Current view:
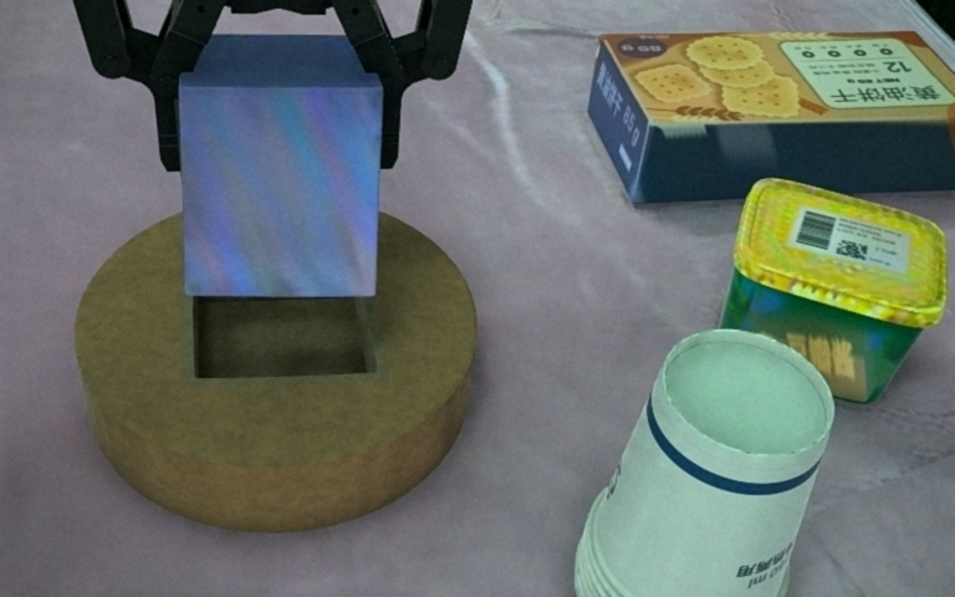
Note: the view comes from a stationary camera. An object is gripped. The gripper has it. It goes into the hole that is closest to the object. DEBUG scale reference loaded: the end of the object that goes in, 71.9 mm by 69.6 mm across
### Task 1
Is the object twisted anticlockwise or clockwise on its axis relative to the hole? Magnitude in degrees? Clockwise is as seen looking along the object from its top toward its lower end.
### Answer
Clockwise, 3°
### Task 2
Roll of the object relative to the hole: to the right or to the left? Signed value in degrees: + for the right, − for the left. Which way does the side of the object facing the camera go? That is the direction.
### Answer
-3
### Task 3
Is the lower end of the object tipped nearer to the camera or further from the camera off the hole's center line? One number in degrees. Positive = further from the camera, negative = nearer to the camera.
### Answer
-14
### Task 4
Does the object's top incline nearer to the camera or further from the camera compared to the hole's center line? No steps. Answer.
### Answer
Further
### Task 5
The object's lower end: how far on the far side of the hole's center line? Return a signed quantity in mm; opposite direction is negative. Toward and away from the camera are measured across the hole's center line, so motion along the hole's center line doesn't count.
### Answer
-4
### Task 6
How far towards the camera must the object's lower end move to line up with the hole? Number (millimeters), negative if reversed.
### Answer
-4
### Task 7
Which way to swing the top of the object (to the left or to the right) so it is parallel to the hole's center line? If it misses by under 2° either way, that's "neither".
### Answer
neither
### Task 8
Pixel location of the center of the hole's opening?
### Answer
(281, 311)
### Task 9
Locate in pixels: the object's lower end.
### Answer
(281, 254)
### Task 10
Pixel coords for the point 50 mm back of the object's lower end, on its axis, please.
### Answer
(277, 131)
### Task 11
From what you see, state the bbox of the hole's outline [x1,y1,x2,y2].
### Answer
[189, 251, 376, 382]
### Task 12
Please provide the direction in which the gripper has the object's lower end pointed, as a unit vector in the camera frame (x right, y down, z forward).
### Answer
[-0.06, 0.88, 0.47]
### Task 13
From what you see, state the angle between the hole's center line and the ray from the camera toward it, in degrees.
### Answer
47°
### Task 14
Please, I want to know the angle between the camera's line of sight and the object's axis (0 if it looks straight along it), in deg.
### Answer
64°
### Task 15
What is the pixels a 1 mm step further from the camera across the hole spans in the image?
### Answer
1.7
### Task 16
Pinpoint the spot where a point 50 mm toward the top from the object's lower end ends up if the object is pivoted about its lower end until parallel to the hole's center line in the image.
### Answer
(277, 147)
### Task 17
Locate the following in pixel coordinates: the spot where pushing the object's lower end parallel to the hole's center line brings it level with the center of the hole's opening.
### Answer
(283, 318)
